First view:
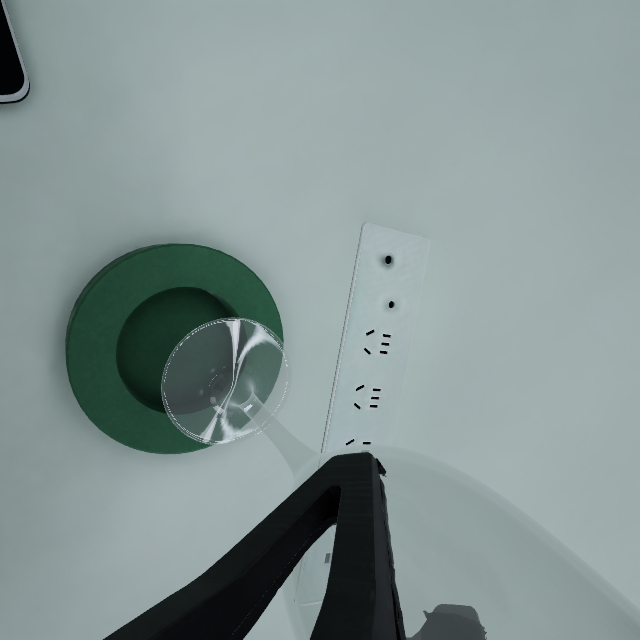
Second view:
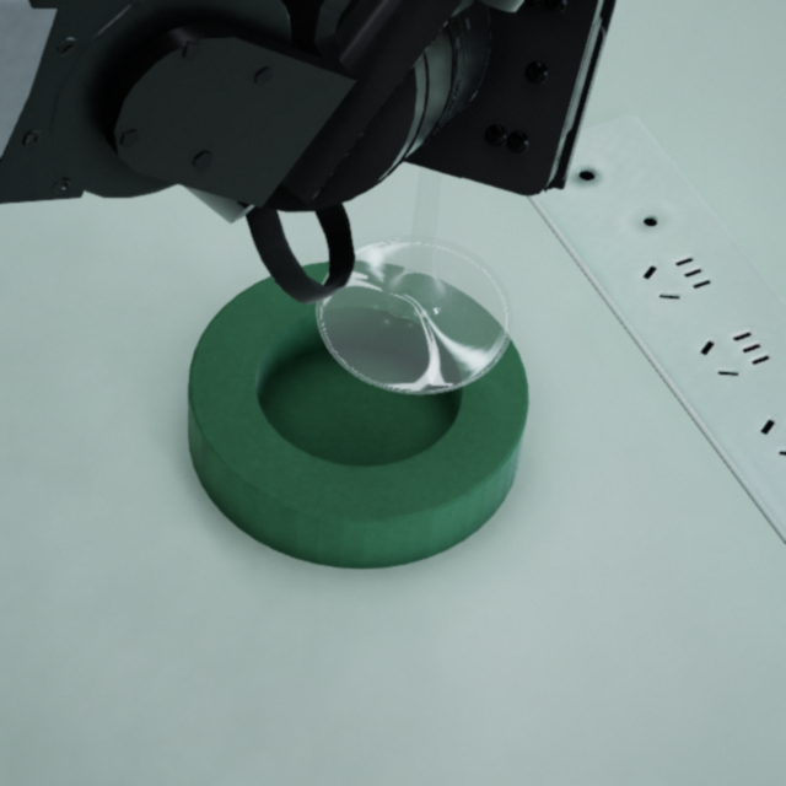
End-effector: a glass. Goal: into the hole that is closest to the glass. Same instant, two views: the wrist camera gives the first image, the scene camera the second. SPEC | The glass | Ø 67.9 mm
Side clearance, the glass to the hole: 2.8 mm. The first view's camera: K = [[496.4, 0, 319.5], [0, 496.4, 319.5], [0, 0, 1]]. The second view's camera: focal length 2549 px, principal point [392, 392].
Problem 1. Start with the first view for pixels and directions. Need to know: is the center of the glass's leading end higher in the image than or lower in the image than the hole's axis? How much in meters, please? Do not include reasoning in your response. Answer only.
0.0100 m lower
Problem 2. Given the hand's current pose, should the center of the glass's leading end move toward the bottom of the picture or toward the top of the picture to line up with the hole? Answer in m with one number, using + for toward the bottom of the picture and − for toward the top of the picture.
-0.0100
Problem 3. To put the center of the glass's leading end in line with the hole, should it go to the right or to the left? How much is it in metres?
0.0136 m left
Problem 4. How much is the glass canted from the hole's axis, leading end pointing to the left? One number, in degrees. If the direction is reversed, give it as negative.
-2
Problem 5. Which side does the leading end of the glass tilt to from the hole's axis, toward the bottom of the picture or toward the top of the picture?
up
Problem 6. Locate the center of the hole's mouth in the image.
[185, 351]
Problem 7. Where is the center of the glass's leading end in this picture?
[229, 381]
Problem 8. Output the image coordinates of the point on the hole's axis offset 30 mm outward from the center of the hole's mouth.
[198, 362]
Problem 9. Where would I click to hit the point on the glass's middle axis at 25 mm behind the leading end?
[243, 397]
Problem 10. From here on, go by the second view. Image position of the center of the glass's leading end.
[414, 316]
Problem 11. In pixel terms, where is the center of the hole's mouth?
[359, 384]
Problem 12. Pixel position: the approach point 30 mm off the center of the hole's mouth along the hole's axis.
[364, 329]
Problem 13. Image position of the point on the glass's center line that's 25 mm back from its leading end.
[420, 270]
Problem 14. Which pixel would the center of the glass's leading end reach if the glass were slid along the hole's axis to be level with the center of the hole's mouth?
[406, 385]
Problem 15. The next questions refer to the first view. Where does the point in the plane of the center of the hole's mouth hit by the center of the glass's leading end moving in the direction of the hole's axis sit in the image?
[210, 366]
